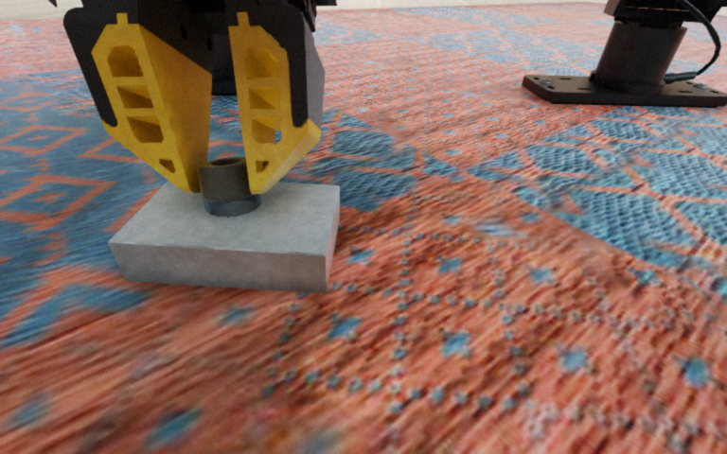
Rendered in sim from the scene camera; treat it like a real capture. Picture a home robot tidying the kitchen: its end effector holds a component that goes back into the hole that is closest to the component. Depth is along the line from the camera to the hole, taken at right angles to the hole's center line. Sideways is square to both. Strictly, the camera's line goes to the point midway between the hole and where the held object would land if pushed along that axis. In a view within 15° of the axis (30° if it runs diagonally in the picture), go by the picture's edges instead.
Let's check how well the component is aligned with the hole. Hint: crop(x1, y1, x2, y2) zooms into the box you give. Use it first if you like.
crop(190, 150, 300, 260)
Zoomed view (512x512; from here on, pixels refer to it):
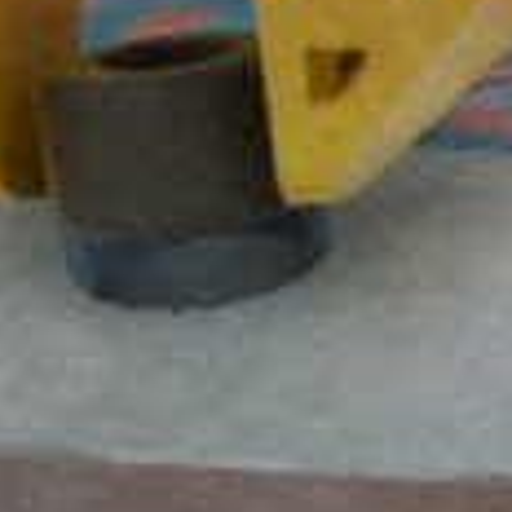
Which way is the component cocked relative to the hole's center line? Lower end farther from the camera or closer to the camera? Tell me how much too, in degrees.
Closer, 15°
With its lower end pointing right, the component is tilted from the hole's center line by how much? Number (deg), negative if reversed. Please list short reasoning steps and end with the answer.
Lower end at (198, 198)
10 mm back along its center line: (175, 96)
If it were straight, that would be at (179, 105)
The difference has a component of 2.2 px left
At about 11.4 px/mm, that's 2.2 / 11.4 = 0.2 mm
Its back end leans asin(0.2 / 10) = 1° that way, so its lower end points right
Answer: 1
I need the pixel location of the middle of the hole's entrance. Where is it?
(202, 233)
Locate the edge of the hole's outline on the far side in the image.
(189, 168)
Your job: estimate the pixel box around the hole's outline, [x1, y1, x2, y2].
[57, 166, 340, 311]
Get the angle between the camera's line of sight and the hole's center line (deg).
59°
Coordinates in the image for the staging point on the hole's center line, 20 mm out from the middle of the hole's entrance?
(164, 44)
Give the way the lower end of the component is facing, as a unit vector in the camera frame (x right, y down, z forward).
[0.08, 0.92, 0.38]
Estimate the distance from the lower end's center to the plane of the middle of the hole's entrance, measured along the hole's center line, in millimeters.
3.8 mm
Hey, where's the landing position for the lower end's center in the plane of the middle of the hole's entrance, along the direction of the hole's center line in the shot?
(205, 232)
